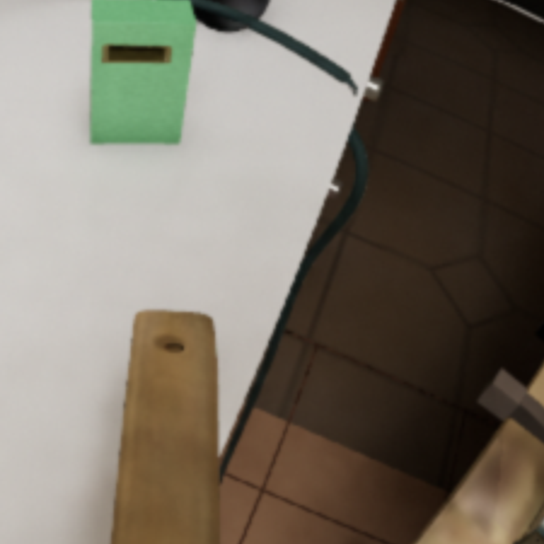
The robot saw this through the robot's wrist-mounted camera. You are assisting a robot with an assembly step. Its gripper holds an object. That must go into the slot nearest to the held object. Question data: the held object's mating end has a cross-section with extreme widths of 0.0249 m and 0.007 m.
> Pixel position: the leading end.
[173, 318]
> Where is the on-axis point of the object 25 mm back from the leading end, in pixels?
[172, 361]
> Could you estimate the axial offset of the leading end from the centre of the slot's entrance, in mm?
153
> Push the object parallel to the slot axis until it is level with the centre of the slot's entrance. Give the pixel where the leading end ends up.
[137, 47]
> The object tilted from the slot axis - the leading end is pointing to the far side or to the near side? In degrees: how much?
26.6 deg to the far side
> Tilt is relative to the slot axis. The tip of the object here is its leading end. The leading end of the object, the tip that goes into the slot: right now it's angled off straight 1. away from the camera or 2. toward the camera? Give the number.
1
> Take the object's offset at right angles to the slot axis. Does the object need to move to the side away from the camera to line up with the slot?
Yes
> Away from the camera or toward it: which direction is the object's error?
Toward the camera.
